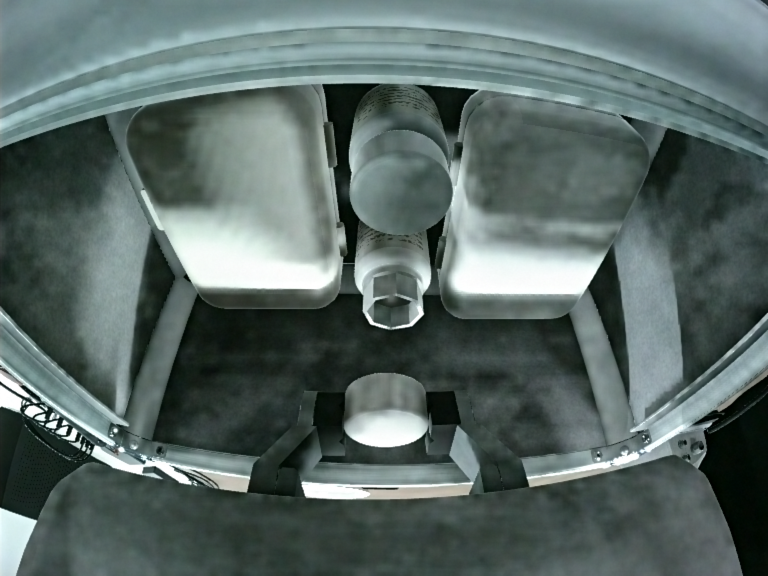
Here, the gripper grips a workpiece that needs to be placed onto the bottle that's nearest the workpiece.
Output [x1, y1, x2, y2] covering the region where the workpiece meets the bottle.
[270, 260, 480, 470]
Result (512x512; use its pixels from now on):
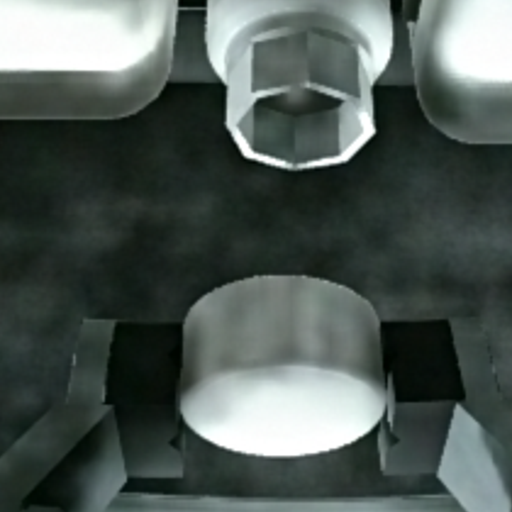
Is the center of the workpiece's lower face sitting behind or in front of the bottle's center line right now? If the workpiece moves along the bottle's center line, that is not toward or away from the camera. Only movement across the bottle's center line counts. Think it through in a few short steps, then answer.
Leading end at [281, 331], bottle at [300, 128]
Gap along the axis ≈ 33.0 mm
Pushed straight on, it lands at [281, 153]
Its miss has a component of 24.8 px away from the viewer
Scale that way ≈ 3.48 px/mm
Offset = 24.8 / 3.48 = 7.1 mm
So: behind
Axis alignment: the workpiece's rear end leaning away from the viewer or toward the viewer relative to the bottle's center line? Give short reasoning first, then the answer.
If it were straight, the workpiece would be seen about 66° from end-on
It's seen about 57° from end-on
Its rear end leans 66 - 57 = 9° toward the viewer, so its leading end points away from the viewer
So: toward
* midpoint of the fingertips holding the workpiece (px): [280, 343]
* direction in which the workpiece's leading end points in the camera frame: [-0.01, -0.65, 0.76]
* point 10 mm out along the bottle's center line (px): [301, 179]
